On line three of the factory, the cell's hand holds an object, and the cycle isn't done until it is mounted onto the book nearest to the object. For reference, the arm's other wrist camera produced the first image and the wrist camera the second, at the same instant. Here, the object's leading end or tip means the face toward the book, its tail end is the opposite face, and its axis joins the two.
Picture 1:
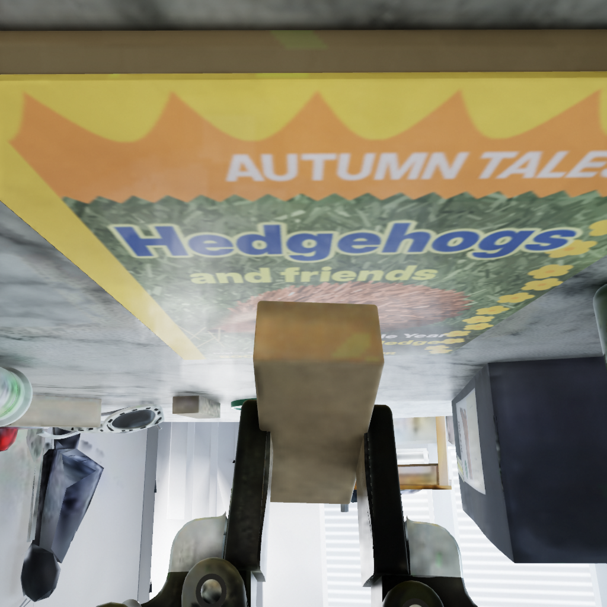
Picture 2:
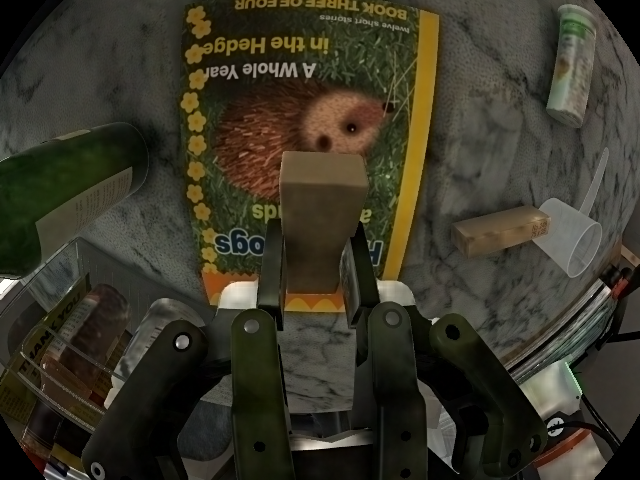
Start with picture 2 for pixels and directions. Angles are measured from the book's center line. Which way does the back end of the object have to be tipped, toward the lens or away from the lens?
Toward the lens

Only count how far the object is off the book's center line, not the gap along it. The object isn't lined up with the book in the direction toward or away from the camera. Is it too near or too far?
Too far

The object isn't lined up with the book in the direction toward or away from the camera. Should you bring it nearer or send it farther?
Nearer

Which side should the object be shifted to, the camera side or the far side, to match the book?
The camera side, 14 mm.

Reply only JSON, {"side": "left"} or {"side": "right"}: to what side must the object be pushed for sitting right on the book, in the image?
{"side": "left"}

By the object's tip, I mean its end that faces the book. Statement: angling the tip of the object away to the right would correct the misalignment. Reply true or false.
true

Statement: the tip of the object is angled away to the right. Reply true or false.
false

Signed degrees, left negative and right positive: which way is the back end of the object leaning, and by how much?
+3°
